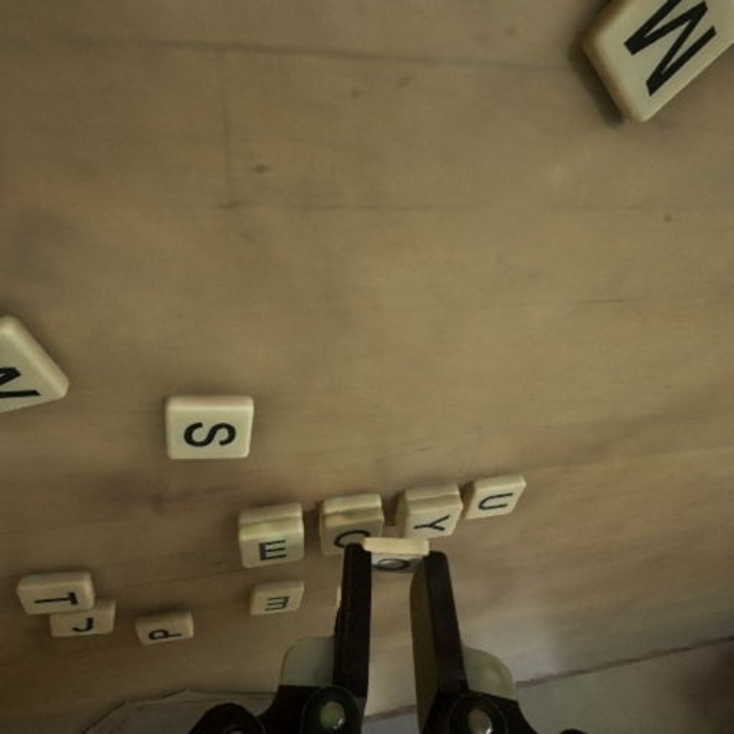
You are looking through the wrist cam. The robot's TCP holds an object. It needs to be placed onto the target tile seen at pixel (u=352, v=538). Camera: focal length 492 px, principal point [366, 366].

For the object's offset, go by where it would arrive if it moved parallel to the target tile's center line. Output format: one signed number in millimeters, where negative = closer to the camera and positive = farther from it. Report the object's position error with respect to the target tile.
-6.8

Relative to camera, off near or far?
Near

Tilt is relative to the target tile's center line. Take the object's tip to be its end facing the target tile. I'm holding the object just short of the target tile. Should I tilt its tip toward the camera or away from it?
Away from the camera.

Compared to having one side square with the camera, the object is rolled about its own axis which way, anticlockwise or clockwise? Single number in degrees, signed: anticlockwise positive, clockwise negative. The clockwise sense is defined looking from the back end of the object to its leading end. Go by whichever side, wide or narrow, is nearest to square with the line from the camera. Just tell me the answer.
-6

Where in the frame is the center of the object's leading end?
[391, 548]

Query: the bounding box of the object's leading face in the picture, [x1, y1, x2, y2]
[357, 536, 429, 559]

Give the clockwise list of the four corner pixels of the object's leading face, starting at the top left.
[361, 536], [429, 539], [419, 559], [357, 557]

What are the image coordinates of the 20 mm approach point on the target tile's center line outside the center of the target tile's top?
[365, 603]

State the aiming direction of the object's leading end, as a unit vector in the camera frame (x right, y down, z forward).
[0.02, -0.79, 0.61]

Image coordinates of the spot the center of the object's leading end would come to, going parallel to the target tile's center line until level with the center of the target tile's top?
[384, 520]
